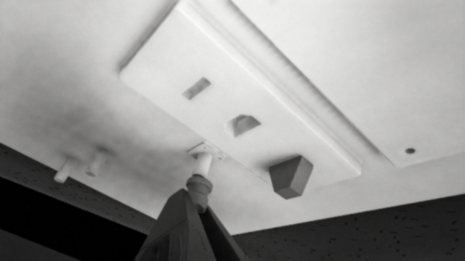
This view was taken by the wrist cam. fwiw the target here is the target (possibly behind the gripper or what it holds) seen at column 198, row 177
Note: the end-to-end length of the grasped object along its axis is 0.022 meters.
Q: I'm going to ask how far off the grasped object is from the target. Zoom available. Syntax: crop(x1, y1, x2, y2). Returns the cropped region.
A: crop(150, 140, 250, 240)
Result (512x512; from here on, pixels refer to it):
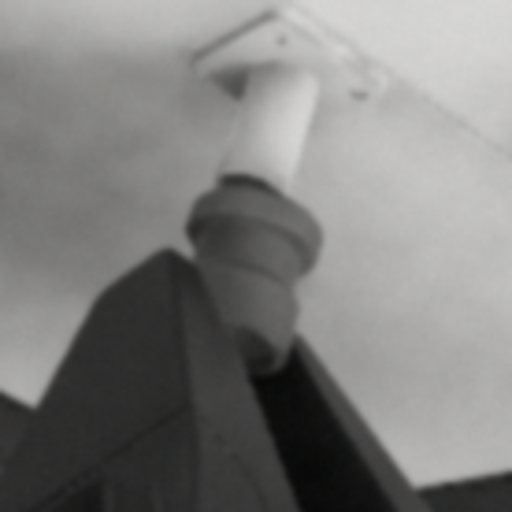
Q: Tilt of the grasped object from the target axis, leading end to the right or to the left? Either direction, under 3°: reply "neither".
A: neither
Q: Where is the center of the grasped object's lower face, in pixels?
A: [258, 220]
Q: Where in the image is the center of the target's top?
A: [249, 192]
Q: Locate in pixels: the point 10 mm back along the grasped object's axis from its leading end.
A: [234, 303]
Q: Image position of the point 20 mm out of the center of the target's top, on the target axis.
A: [195, 358]
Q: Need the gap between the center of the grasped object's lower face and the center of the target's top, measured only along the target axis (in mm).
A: 4.0 mm
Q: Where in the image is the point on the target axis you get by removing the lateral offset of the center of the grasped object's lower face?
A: [239, 223]
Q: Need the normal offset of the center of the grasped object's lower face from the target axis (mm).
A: 2.7 mm
